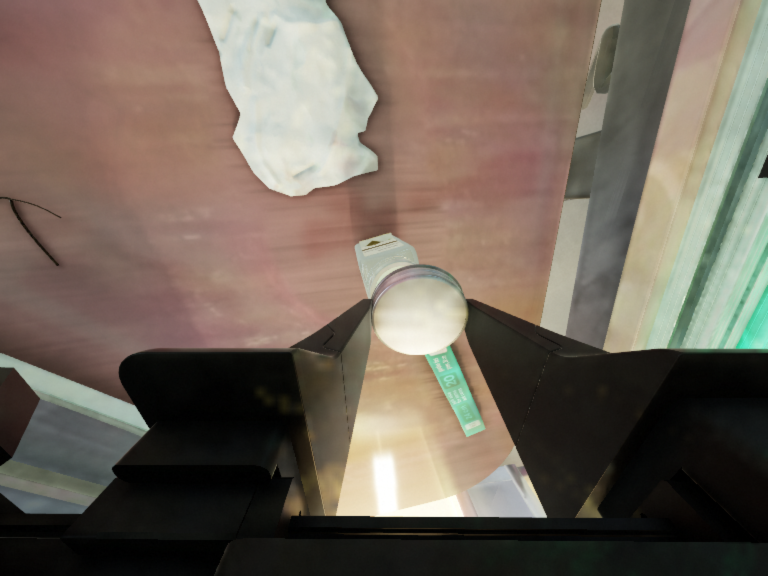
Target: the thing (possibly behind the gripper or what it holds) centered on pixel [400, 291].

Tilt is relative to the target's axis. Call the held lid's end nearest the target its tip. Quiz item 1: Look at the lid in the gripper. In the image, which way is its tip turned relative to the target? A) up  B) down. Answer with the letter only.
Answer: A
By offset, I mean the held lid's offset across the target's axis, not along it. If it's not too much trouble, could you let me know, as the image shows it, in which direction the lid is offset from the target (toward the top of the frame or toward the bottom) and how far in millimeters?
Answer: Toward the top of the frame, 5.0 mm
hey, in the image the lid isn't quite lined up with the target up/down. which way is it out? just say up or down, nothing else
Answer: up
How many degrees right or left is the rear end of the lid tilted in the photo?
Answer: 10° left.
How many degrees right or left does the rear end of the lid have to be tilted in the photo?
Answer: 10° right.
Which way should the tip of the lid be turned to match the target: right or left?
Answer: Left
